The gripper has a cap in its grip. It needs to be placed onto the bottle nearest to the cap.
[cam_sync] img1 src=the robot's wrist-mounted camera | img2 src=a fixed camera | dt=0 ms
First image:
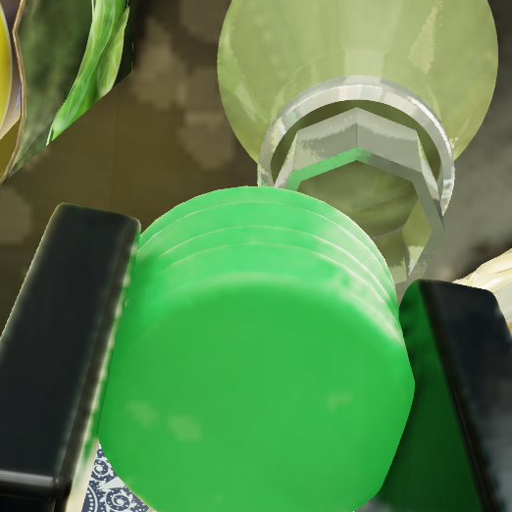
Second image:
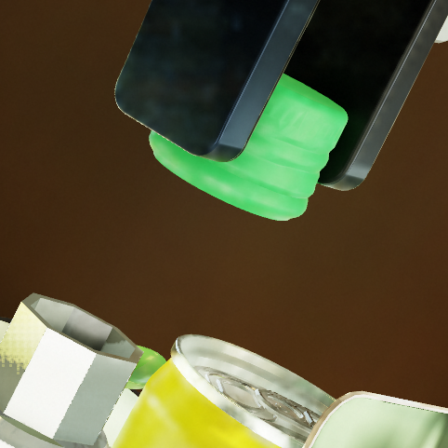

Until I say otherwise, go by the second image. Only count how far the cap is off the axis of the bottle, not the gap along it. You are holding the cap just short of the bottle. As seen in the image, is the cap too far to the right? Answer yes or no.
Yes
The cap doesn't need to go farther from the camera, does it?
No, it doesn't.
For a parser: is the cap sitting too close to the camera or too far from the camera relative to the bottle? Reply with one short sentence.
It is too far from the camera.
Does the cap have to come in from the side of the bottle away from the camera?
Yes
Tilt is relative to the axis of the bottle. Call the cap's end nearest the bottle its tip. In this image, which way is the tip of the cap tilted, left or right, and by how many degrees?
Right, 3 degrees
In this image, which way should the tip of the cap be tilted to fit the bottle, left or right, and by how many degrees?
Left, 3 degrees
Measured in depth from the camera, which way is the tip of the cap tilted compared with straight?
Away from the camera
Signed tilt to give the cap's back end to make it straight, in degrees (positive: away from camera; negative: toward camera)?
+4°
